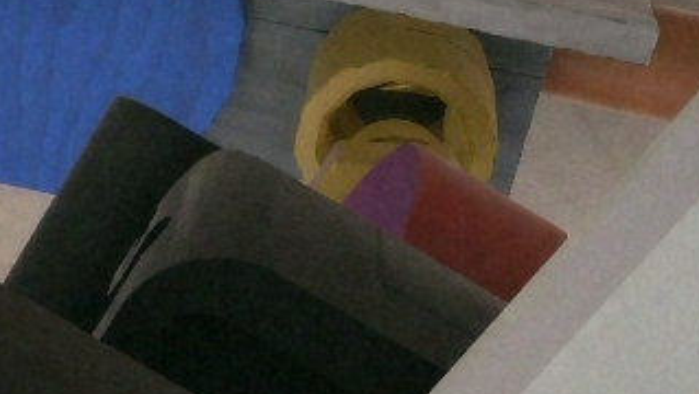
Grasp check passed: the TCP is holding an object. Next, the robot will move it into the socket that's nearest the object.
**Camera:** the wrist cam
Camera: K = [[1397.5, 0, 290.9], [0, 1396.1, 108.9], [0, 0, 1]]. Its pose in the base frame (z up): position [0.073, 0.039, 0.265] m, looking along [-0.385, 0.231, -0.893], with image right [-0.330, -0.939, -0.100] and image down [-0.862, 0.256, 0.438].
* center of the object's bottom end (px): (394, 162)
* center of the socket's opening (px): (394, 150)
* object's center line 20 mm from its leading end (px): (390, 223)
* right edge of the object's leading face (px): (445, 166)
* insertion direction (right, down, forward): [0.10, -0.44, 0.89]
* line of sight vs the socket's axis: 28°
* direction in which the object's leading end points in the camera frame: [0.10, -0.36, 0.93]
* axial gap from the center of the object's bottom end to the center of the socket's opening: 4.7 mm
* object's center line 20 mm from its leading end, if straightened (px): (389, 235)
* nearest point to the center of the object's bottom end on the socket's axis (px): (393, 166)
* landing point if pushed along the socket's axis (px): (396, 147)
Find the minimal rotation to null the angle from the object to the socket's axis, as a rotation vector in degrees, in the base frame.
[-2, -5, 0]
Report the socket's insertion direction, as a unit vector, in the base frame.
[0.00, 0.00, -1.00]
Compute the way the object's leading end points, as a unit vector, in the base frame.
[-0.08, 0.03, -1.00]
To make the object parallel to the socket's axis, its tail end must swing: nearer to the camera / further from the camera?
further
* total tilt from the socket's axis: 5°
